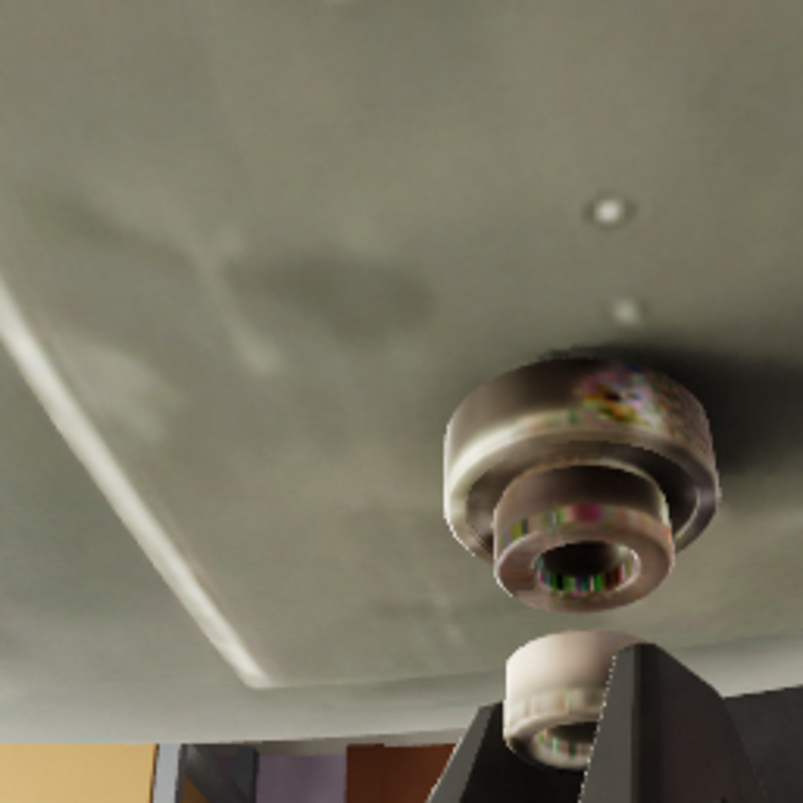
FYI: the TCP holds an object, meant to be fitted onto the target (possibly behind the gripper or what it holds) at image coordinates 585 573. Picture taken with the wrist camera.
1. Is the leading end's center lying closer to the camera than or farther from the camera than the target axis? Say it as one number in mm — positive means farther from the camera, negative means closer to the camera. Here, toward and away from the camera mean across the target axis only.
-2.8
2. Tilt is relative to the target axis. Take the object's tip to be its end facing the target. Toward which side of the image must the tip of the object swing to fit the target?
Left
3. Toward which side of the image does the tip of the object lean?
Right
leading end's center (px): x=590, y=664
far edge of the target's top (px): x=589, y=617
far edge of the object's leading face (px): x=593, y=700
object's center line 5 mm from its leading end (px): x=590, y=709
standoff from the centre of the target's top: 12.2 mm
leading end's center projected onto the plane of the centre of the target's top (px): x=580, y=559
